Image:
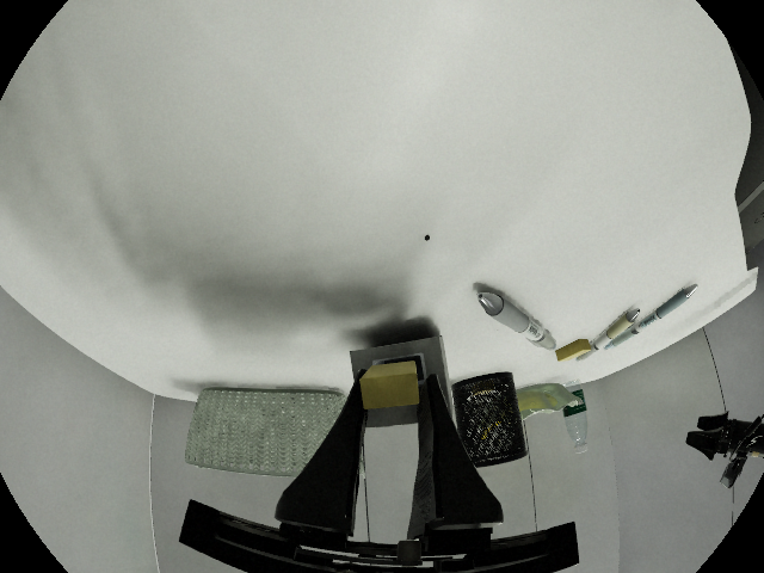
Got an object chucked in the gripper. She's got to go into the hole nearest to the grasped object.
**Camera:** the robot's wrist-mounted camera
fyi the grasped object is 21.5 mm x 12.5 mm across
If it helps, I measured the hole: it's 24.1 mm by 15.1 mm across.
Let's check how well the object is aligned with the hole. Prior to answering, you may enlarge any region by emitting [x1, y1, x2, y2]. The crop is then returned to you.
[350, 310, 470, 430]
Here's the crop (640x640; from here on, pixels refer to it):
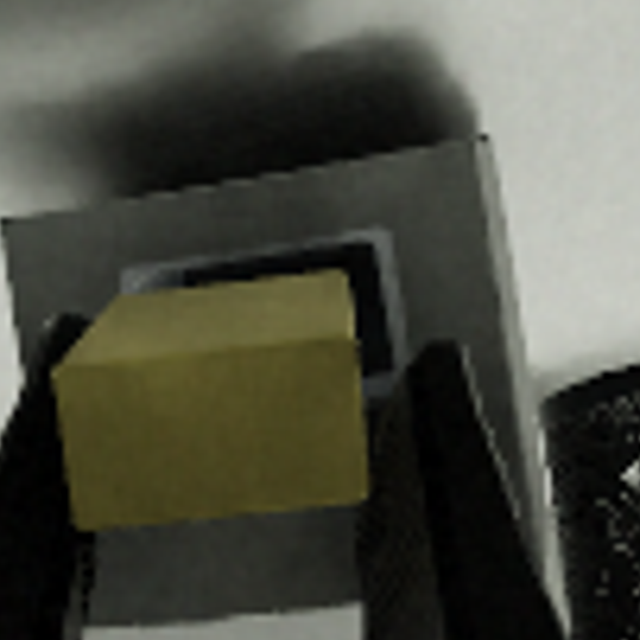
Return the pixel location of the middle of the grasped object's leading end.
(236, 349)
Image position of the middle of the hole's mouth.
(263, 335)
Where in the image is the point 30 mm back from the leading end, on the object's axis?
(214, 429)
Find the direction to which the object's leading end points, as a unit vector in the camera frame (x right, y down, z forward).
[0.09, 0.11, 0.99]
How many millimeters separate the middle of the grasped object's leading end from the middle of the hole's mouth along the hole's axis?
Unclear from nearly end-on: about 6 to 22 mm. A side view would settle it.
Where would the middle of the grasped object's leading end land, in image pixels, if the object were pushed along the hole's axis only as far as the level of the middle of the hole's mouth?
(258, 337)
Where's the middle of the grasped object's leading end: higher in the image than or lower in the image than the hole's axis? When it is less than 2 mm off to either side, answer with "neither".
neither
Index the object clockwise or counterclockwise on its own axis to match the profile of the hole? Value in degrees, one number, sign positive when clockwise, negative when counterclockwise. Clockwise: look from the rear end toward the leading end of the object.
-3
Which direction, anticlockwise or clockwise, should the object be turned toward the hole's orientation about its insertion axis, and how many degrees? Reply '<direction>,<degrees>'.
anticlockwise,3
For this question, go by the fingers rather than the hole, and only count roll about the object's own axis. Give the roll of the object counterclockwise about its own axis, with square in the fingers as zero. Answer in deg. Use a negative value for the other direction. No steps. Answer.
12
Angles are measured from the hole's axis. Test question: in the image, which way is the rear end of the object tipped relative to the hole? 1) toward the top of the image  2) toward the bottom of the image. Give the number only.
2
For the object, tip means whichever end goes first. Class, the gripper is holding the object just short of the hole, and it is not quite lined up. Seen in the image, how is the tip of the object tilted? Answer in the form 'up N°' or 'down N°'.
up 5°
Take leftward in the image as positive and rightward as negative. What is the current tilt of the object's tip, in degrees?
9°
